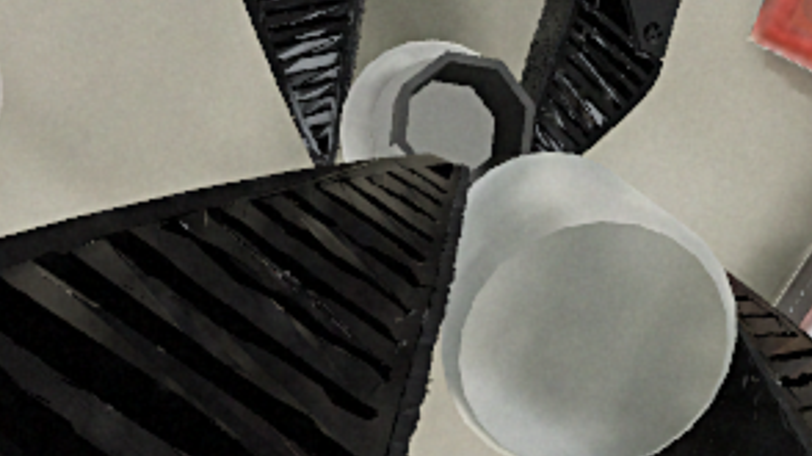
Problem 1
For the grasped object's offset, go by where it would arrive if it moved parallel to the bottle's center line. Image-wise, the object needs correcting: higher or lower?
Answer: Higher
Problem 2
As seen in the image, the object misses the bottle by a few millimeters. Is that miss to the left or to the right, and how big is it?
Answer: To the right, 7.3 mm
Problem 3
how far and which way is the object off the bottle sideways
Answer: 7.3 mm right
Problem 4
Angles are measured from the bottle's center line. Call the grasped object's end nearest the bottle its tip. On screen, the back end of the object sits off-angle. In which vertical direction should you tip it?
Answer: Up
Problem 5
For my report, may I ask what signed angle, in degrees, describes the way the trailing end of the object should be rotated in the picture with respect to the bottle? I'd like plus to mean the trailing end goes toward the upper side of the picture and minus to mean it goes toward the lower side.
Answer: +10°
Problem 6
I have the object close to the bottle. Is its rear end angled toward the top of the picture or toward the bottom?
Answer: Bottom
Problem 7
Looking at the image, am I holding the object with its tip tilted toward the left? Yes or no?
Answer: No
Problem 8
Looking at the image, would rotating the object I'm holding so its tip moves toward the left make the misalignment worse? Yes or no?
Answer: No
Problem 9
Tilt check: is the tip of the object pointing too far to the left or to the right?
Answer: right
